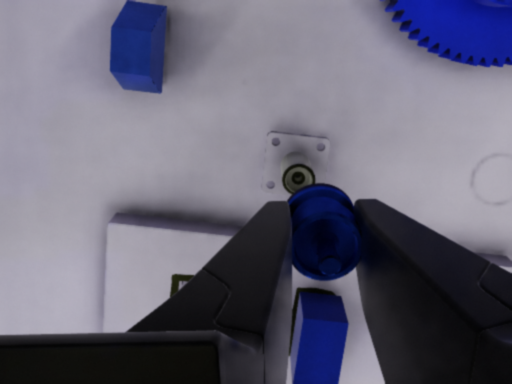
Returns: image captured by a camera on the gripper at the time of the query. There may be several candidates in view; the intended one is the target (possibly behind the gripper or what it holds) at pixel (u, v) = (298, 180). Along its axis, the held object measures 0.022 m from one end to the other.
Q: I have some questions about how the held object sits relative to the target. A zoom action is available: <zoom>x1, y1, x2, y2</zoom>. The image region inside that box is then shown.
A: <zoom>250, 120, 450, 320</zoom>
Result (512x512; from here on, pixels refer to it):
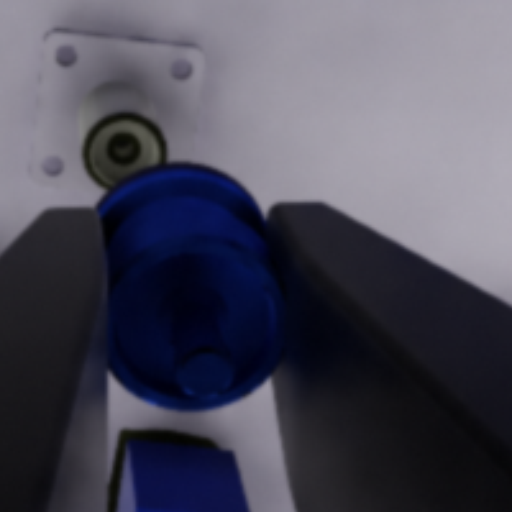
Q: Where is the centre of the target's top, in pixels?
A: (125, 155)
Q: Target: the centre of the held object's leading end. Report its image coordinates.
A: (174, 245)
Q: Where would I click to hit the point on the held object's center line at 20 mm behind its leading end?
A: (202, 358)
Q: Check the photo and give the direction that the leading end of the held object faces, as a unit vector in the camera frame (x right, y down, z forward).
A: [0.01, -0.33, 0.94]
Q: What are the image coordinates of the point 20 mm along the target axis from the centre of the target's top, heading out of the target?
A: (138, 217)
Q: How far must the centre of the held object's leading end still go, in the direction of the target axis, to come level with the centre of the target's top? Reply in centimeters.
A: 3.04 cm
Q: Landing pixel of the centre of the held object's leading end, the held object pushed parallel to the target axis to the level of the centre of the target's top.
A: (146, 144)
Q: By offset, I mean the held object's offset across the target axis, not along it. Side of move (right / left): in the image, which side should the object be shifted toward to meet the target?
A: Left
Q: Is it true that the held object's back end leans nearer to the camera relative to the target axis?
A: No
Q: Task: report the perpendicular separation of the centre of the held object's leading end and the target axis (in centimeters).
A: 0.24 cm
